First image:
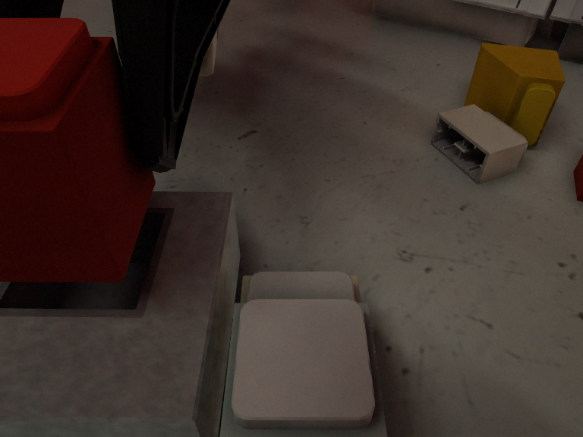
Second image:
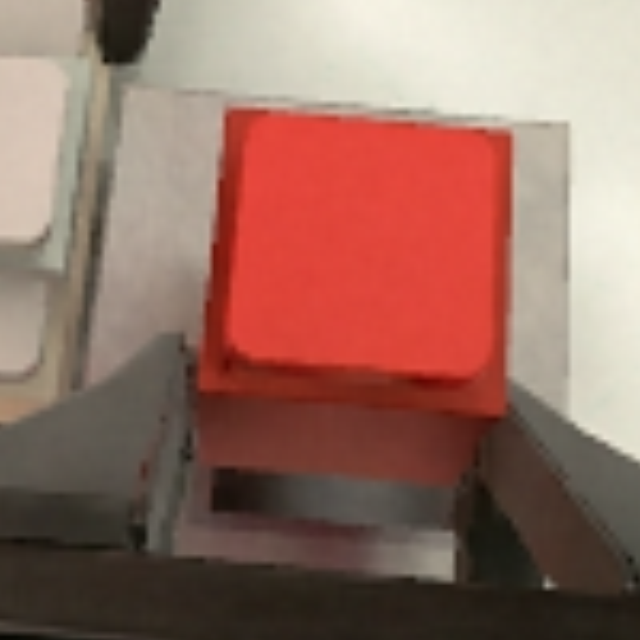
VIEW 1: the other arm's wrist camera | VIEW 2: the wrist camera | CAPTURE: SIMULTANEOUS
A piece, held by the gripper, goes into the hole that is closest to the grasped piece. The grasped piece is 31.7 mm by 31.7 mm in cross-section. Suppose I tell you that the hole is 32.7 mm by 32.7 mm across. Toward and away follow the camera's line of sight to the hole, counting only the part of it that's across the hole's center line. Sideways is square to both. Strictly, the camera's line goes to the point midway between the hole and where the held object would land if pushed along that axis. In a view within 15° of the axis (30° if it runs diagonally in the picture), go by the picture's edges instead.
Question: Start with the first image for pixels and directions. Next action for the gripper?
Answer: Move the piece 3 mm away from the camera. Then guide it straight in.
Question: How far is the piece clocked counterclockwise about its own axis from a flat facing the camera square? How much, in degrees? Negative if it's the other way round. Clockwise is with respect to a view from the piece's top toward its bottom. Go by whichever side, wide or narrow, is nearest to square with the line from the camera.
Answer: -36
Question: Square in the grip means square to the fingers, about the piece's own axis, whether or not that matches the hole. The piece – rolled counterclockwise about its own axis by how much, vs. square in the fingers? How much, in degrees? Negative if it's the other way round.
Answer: 0
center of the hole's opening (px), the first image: [88, 255]
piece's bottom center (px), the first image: [73, 227]
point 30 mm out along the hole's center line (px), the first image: [45, 162]
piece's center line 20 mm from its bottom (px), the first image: [39, 159]
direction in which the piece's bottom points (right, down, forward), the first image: [0.01, 0.70, 0.72]
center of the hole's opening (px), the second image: [340, 395]
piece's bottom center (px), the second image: [336, 349]
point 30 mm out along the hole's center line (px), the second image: [357, 344]
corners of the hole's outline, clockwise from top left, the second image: [229, 266], [467, 287], [456, 532], [205, 510]
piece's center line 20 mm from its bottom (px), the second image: [348, 304]
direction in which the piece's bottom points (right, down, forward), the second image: [-0.06, 0.42, 0.91]
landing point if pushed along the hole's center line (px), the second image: [330, 372]
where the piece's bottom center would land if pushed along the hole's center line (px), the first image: [91, 264]
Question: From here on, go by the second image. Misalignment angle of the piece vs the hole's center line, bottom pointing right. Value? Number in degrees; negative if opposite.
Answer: 0
